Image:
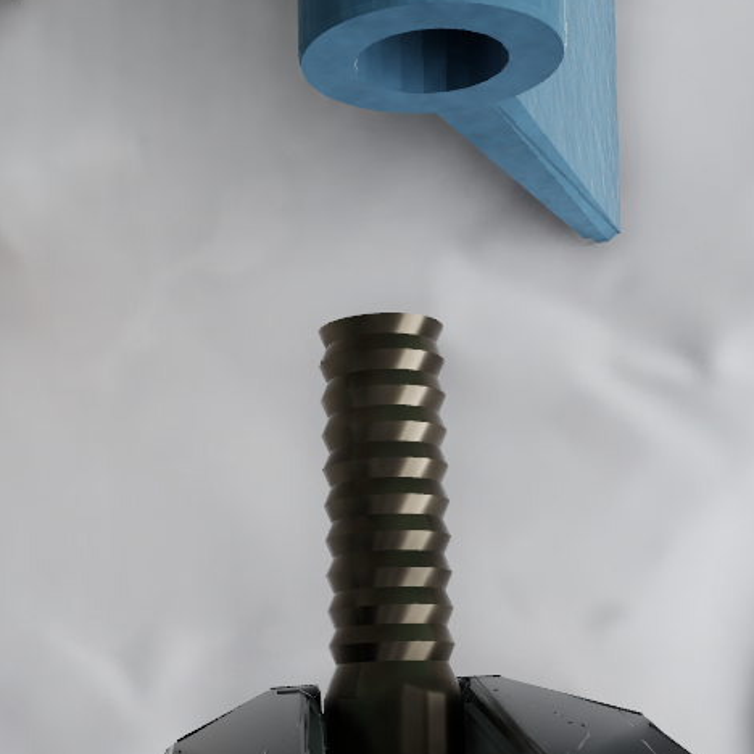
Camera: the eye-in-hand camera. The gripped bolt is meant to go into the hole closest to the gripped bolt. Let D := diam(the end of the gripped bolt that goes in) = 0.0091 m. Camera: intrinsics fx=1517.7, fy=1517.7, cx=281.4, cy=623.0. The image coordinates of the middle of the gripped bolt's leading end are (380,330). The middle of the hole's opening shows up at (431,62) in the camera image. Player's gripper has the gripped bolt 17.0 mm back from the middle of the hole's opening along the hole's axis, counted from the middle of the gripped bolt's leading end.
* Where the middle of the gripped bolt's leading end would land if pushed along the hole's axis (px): (376,81)
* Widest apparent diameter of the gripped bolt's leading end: 126 px
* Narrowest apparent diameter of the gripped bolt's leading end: 34 px
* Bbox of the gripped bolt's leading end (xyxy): [317, 312, 443, 347]
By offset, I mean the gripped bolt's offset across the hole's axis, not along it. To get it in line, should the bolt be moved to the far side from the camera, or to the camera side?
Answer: To the camera side, 2.6 mm.
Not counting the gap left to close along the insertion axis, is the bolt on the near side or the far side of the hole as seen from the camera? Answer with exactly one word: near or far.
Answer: far
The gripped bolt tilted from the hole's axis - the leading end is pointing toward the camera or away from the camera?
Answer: Away
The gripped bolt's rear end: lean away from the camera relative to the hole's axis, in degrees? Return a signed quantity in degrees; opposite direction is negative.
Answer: -2
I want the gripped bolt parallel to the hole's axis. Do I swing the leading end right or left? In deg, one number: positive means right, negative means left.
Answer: +1
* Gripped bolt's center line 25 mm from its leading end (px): (393,705)
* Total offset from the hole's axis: 4.5 mm
